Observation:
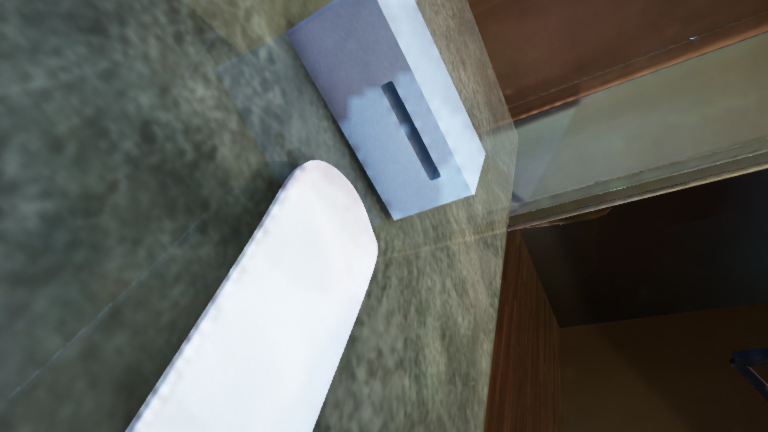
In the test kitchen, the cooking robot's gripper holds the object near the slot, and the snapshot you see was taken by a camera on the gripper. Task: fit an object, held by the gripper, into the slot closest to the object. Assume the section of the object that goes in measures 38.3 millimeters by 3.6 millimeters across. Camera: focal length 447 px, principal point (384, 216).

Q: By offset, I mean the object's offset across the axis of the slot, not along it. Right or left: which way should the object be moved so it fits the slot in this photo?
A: right
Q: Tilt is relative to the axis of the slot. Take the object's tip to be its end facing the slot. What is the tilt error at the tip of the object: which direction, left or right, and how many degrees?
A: Left, 8°
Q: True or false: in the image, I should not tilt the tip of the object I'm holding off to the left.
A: True
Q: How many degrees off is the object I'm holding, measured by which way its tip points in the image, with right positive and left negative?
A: -8°
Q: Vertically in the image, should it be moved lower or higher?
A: Higher
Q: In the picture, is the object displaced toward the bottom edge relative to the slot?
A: Yes
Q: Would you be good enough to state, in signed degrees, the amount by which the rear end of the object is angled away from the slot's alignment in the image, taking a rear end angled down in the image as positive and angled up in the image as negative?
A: -3°
